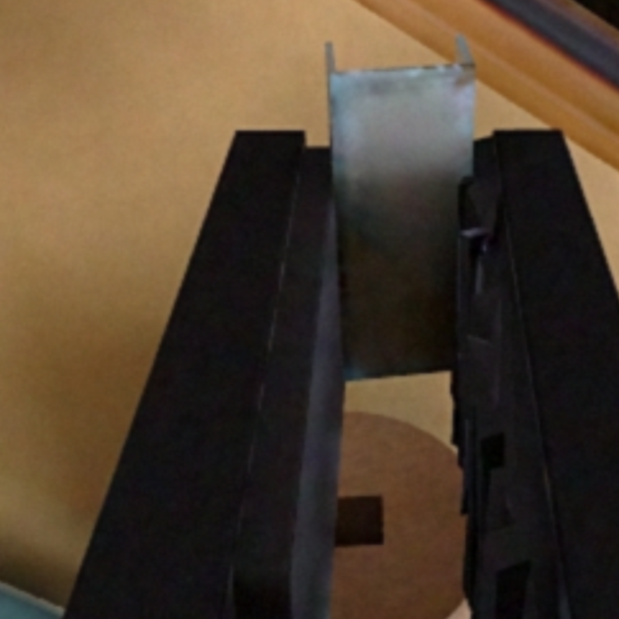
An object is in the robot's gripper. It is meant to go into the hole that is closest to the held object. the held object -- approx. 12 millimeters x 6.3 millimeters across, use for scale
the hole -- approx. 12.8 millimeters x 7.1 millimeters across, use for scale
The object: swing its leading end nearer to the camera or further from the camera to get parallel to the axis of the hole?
Nearer

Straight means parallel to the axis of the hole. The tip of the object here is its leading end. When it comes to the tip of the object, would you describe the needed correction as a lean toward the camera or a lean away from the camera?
Toward

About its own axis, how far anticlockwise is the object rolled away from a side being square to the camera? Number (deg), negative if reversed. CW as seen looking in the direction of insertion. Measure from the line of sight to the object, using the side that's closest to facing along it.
+6.6

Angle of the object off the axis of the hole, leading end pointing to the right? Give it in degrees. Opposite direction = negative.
-0.1

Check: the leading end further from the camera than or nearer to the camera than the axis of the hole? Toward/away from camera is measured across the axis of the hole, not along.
Nearer

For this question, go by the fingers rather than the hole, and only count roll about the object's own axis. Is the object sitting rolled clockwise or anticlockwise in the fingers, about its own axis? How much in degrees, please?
7.0 degrees anticlockwise
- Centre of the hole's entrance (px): (325, 522)
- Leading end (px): (401, 353)
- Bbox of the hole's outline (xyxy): [265, 495, 384, 551]
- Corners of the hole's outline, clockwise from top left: (270, 501), (382, 495), (384, 544), (265, 551)
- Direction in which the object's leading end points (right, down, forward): [0.00, 0.88, 0.48]
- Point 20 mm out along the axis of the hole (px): (317, 378)
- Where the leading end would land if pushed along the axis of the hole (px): (404, 535)
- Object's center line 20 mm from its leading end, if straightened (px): (398, 176)
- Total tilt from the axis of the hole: 4.2 degrees
